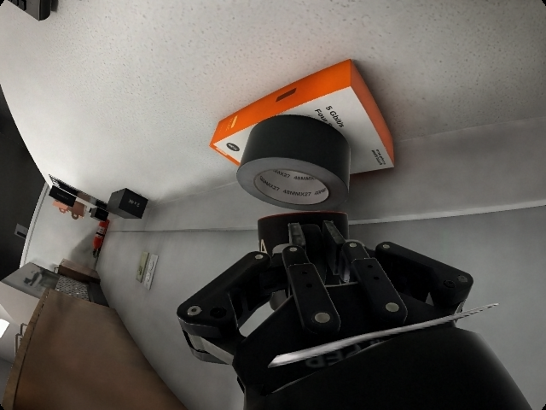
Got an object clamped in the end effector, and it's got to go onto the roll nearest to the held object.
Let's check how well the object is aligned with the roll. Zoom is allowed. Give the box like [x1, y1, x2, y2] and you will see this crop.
[170, 30, 430, 290]
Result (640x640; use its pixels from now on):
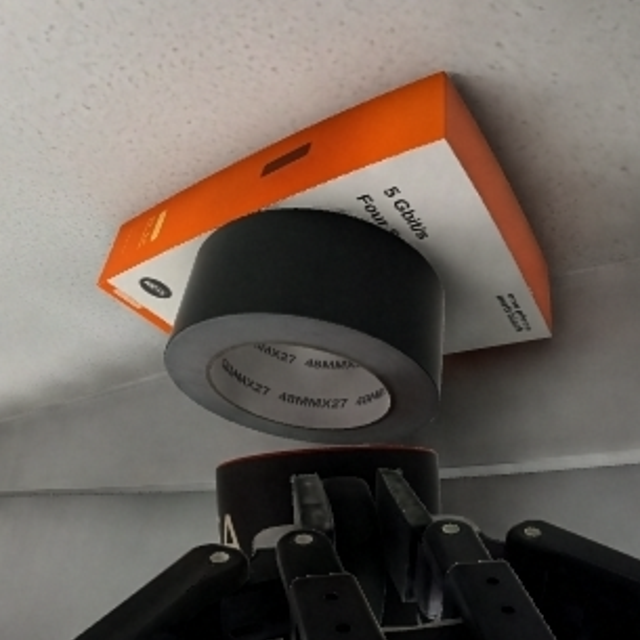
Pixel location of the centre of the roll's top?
(299, 392)
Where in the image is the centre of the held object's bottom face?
(326, 462)
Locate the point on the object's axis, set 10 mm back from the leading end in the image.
(328, 487)
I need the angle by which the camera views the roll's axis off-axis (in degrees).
65
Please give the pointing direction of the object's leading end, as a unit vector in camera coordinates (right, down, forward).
[-0.04, -0.98, 0.18]
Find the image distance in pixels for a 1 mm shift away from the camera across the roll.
1.0
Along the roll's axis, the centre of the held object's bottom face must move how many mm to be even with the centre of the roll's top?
29.1 mm
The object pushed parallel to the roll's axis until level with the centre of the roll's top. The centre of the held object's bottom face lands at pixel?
(337, 397)
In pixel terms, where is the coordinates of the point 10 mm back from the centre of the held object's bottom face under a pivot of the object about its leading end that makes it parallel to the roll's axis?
(322, 486)
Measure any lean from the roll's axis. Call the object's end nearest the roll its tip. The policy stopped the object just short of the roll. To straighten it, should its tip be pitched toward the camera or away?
Its tip should be pitched away from the camera.
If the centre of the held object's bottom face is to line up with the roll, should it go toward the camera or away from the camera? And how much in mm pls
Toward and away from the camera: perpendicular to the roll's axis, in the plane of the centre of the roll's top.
1.9 mm away
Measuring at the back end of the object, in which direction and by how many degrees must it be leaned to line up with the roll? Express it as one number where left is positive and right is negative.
+14°
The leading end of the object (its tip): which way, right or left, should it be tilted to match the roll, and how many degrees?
Right, 14°
